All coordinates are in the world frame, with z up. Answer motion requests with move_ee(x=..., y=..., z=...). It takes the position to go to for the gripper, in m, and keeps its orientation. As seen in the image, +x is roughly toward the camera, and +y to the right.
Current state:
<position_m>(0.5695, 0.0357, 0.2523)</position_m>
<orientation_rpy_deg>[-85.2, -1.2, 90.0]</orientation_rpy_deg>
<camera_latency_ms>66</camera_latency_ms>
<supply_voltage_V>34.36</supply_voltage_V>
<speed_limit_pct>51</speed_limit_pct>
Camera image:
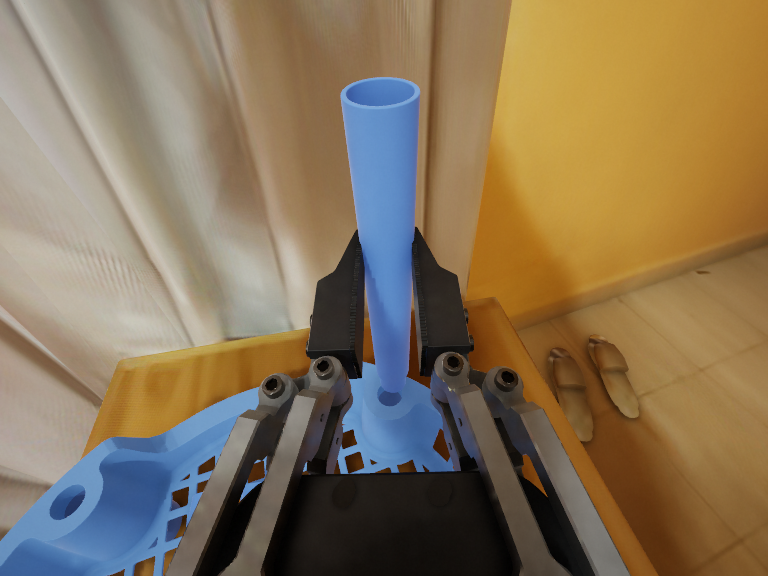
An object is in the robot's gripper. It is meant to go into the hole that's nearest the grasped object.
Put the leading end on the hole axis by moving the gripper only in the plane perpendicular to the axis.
move_ee(x=0.5689, y=0.0329, z=0.2523)
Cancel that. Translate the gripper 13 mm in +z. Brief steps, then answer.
Now at (0.5695, 0.0357, 0.2523)
Move by (0.0000, 0.0000, 0.0130)
x: 0.5695 + 0.0000 = 0.5695
y: 0.0357 + 0.0000 = 0.0357
z: 0.2523 + 0.0130 = 0.2653
Answer: move_ee(x=0.5695, y=0.0357, z=0.2653)
